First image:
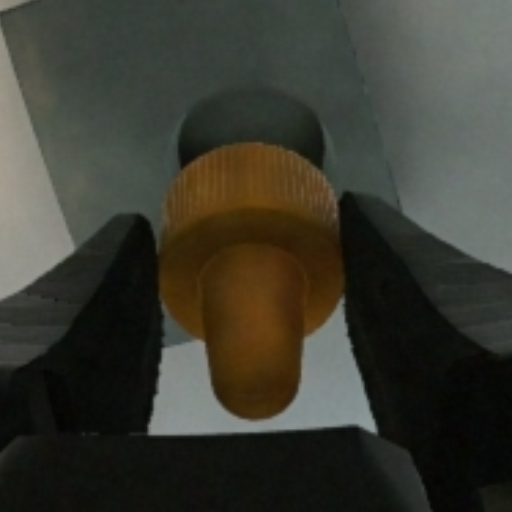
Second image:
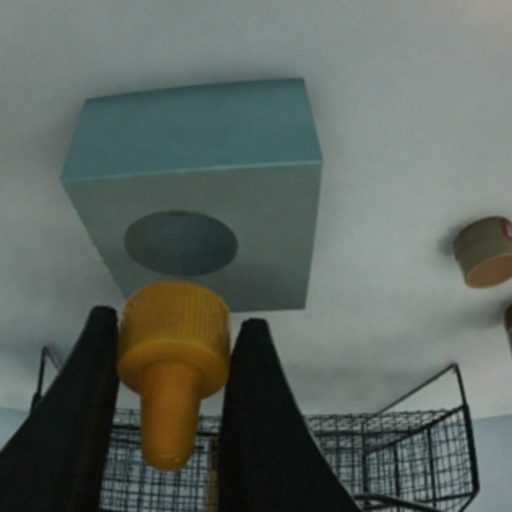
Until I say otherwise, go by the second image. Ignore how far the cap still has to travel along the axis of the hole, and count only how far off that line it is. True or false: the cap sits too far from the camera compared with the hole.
False
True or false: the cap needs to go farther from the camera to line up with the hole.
True
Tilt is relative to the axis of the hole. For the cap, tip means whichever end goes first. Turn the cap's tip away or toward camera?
toward
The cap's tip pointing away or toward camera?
away
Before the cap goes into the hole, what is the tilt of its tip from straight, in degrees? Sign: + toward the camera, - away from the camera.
-16°
